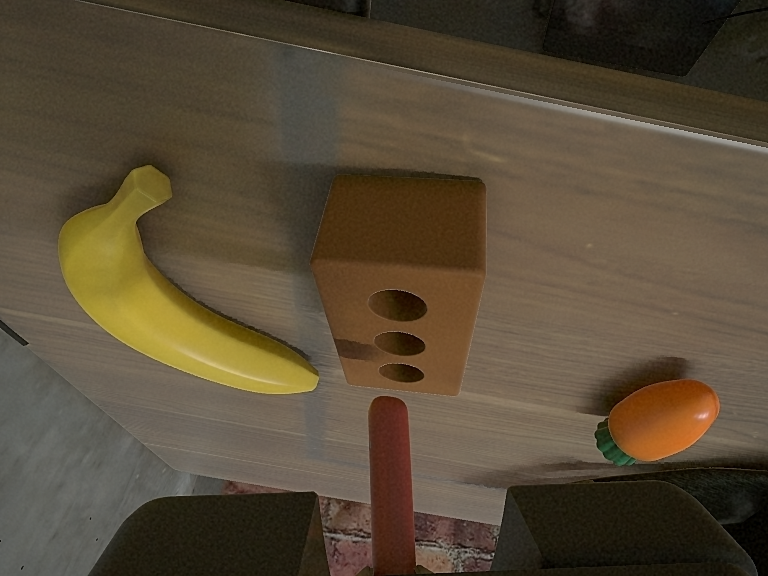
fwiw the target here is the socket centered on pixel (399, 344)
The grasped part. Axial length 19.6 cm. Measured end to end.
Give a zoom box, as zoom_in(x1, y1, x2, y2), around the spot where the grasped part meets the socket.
zoom_in(180, 236, 520, 576)
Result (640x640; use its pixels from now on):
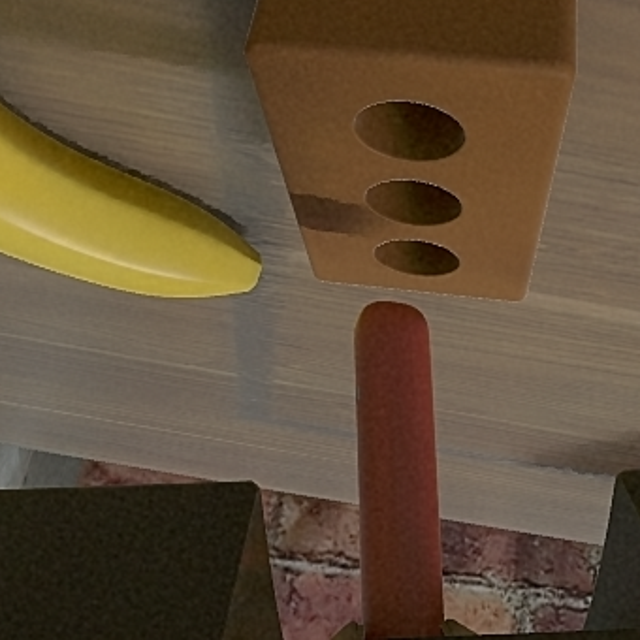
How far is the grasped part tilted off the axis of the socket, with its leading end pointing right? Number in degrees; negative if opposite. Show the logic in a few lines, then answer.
Leading end at (390, 307)
50 mm back along its center line: (379, 584)
If it were straight, that would be at (353, 585)
The difference has a component of 25.4 px right
At about 5.91 px/mm, that's 25.4 / 5.91 = 4.3 mm
Its tail end leans asin(4.3 / 50) = 5° that way, so its leading end points left
Final answer: -5
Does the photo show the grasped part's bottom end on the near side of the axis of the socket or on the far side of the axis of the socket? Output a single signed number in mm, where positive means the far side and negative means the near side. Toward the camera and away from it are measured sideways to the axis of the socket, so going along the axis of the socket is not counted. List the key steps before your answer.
Leading end at (390, 307), socket at (412, 204)
Gap along the axis ≈ 18.8 mm
Pushed straight in, it lands at (401, 224)
Its miss has a component of 21.6 px to the far side
Scale that way ≈ 2.13 px/mm
Offset = 21.6 / 2.13 = 10.1 mm
Final answer: 10.1
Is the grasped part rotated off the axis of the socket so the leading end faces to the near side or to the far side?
Far side
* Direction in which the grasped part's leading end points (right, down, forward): [0.04, -0.77, 0.63]
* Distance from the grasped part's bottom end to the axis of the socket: 10.3 mm
